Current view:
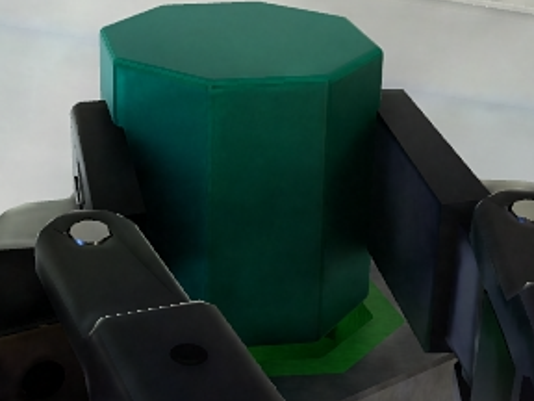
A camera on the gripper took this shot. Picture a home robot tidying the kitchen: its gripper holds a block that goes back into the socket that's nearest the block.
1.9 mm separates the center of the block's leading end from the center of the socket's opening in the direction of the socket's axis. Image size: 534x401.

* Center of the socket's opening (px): (230, 298)
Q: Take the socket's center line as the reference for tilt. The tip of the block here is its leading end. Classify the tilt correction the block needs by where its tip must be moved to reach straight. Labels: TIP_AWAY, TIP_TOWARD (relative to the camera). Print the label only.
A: TIP_TOWARD
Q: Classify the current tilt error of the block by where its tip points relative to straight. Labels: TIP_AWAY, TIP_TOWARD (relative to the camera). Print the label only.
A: TIP_AWAY
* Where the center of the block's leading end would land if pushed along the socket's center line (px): (230, 293)
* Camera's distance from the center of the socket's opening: 18.2 cm
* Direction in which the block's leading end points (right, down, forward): [0.03, 0.94, 0.34]
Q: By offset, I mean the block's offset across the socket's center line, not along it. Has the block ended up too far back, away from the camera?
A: Yes
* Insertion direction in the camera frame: [0.01, 0.97, 0.25]
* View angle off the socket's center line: 65°
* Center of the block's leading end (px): (231, 282)
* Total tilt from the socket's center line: 5°
